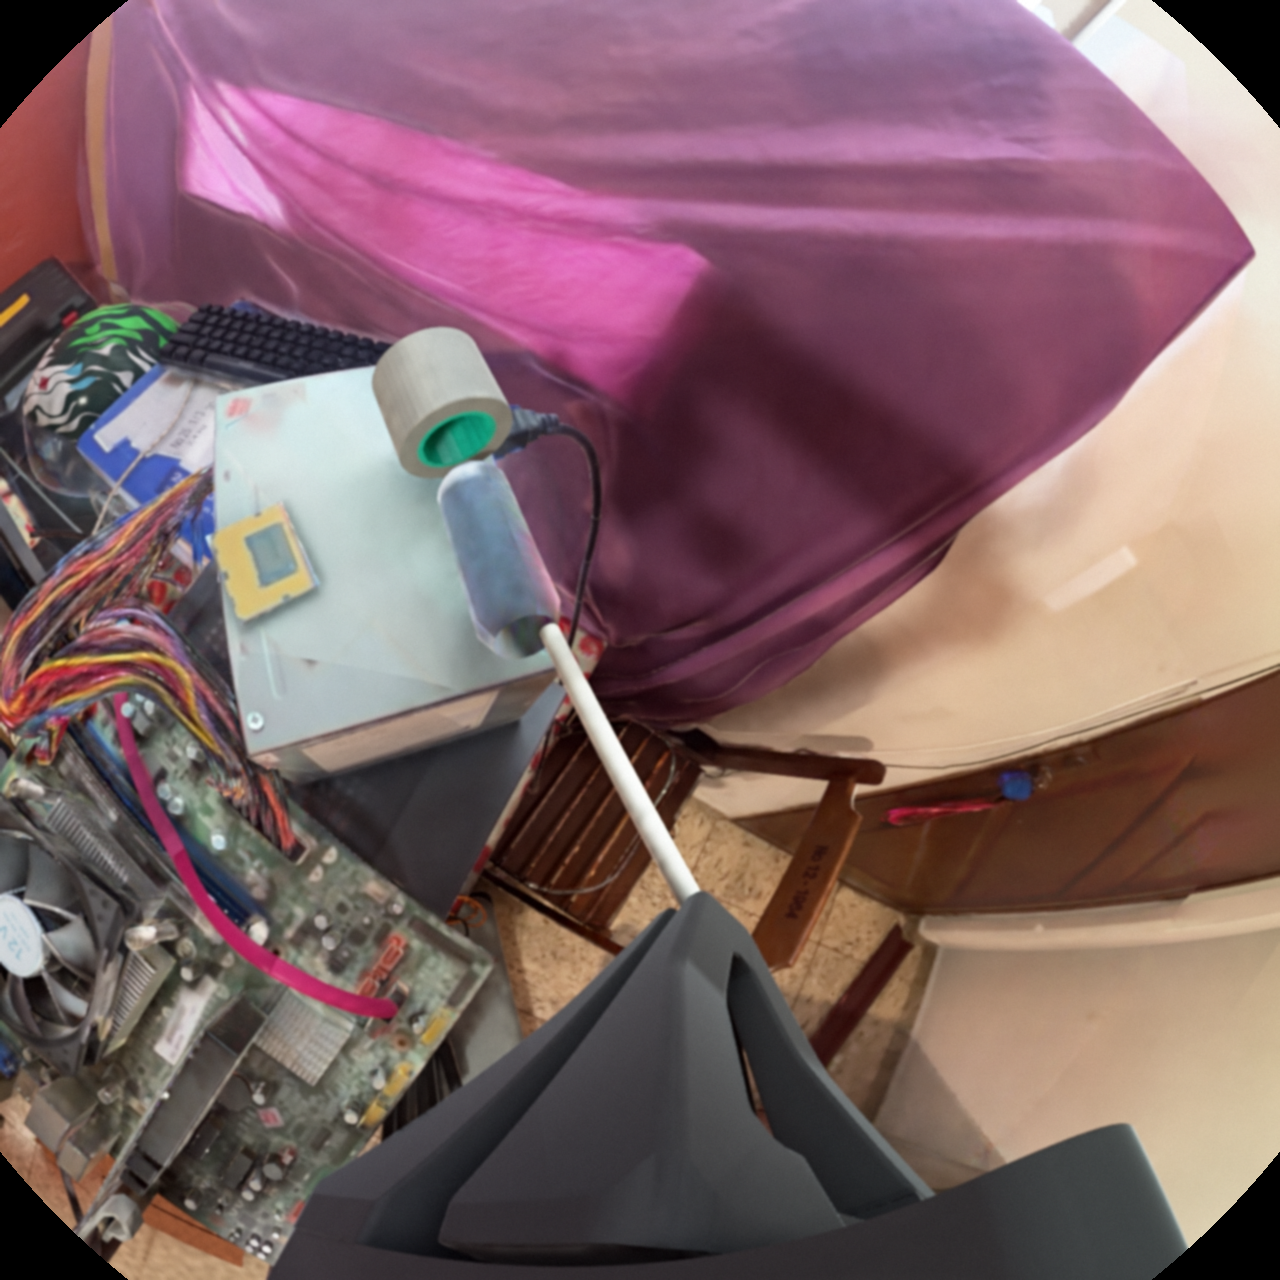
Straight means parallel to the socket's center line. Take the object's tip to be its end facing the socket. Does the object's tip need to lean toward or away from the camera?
It needs to lean toward the camera.
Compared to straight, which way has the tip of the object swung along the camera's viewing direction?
Away from the camera
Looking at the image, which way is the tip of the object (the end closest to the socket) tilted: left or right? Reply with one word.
right
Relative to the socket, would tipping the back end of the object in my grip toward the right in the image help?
Yes
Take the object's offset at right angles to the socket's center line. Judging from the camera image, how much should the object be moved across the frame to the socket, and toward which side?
2.2 mm toward the right
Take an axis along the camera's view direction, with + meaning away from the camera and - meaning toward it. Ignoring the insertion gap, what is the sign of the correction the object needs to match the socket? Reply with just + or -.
-
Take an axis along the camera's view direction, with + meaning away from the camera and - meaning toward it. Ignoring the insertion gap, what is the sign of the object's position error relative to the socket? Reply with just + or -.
+
